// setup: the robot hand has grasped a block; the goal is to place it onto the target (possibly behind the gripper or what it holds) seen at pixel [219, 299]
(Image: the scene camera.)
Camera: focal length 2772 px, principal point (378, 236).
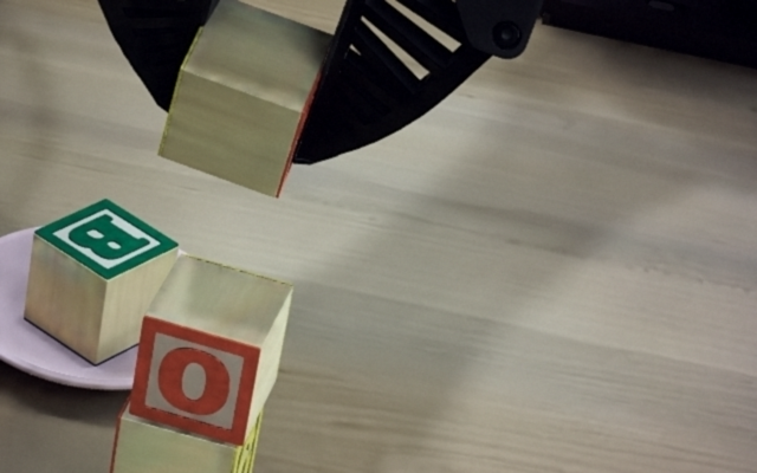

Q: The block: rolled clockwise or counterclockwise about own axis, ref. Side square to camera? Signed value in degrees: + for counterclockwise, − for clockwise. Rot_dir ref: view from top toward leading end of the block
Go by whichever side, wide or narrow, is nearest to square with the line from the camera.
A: -5
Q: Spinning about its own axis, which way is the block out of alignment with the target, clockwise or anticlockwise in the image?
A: It's out anticlockwise.
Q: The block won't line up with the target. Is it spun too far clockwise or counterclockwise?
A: It's spun 2° too far counterclockwise.
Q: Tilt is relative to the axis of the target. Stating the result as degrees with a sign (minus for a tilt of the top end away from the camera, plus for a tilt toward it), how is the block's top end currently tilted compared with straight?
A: +13°
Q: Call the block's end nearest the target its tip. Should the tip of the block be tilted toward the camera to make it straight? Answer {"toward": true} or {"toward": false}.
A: {"toward": true}
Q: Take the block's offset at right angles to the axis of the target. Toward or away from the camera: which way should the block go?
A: Toward the camera
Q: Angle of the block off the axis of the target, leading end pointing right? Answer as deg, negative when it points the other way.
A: -5
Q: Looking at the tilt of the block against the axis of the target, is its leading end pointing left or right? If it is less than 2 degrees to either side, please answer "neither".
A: Left
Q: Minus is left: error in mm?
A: -3 mm
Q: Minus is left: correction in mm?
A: 3 mm
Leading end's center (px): (234, 138)
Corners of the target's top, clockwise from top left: (180, 251), (294, 284), (261, 349), (142, 316)
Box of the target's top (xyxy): [142, 251, 294, 349]
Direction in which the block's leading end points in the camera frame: [-0.24, 0.67, 0.70]
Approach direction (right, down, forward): [-0.17, 0.83, 0.53]
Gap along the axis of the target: 33 mm
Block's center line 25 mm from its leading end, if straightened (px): (249, 47)
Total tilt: 14 degrees
